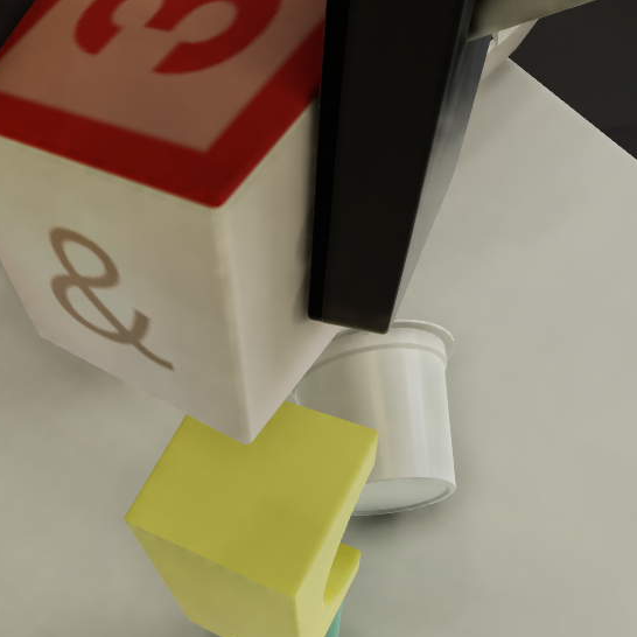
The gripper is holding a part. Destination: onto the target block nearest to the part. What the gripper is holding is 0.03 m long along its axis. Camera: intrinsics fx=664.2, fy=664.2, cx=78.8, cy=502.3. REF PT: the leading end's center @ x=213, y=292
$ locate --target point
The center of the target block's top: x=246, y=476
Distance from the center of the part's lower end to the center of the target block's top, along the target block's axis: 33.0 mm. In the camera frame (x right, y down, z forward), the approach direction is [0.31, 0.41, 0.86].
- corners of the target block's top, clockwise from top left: x=207, y=375, x=382, y=431, x=294, y=600, x=120, y=519
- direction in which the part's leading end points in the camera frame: [0.28, 0.42, 0.86]
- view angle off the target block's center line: 27°
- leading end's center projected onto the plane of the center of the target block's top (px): x=242, y=435
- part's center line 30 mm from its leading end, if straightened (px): x=159, y=21
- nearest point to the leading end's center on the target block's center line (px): x=218, y=342
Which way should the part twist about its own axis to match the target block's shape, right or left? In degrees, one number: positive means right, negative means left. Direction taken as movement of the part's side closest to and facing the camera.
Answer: 8
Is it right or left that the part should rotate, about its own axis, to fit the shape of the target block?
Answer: right
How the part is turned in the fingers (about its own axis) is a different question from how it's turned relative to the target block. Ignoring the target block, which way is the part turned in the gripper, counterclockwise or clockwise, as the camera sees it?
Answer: It's turned clockwise in the gripper.
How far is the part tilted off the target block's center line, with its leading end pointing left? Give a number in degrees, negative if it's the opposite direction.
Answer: 2
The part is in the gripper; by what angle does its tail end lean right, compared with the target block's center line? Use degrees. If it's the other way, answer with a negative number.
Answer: 2
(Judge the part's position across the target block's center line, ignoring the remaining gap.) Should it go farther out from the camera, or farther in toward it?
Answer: Farther in toward the camera, 7.2 mm.
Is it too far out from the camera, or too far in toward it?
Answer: Too far out from the camera, 7.2 mm.
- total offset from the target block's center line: 7.2 mm
